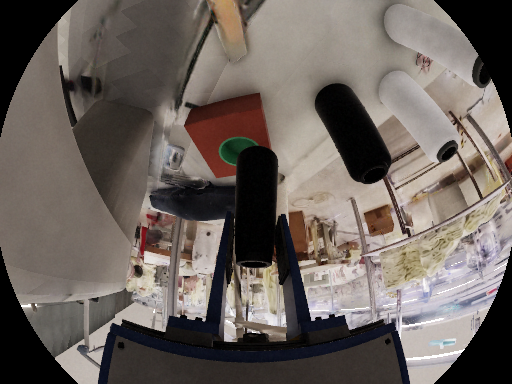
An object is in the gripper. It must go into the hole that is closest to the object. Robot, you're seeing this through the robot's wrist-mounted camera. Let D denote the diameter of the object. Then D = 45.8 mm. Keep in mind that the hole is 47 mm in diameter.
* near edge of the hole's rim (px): (239, 138)
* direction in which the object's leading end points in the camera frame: [0.03, -0.81, 0.59]
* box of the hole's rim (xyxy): [220, 138, 258, 164]
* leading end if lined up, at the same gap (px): (239, 165)
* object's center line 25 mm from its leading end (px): (256, 176)
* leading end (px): (257, 159)
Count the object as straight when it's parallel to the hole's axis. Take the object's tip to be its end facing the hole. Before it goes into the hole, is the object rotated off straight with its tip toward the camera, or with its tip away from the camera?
It's rotated with its tip away from the camera.
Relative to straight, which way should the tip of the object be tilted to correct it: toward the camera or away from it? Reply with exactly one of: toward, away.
toward
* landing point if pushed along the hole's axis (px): (257, 146)
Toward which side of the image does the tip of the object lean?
Right
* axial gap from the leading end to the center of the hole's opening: 20.9 mm
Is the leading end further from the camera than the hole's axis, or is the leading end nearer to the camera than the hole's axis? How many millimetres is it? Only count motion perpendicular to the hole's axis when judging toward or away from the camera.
10.5 mm nearer
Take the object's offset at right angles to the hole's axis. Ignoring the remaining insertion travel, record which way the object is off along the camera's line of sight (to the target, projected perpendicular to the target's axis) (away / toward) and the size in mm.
Toward, 10.5 mm
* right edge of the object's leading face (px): (276, 160)
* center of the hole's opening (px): (239, 152)
